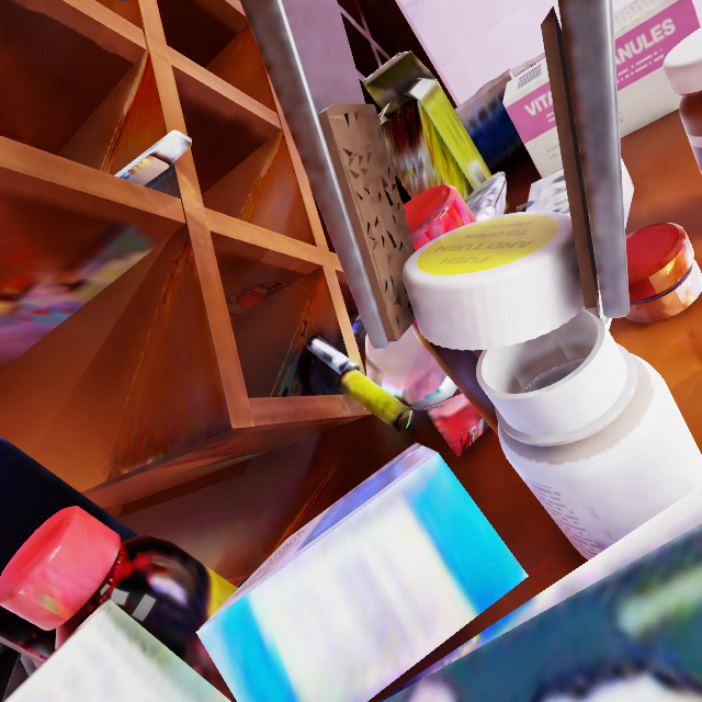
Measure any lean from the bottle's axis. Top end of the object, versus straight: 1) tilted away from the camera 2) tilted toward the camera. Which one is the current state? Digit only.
1

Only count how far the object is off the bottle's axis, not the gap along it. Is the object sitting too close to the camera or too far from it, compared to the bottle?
Too far

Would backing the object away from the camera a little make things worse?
Yes

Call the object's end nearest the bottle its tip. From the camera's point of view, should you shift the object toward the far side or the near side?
The near side

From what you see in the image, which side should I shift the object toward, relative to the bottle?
The right

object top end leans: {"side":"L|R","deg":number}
{"side":"R","deg":16.5}
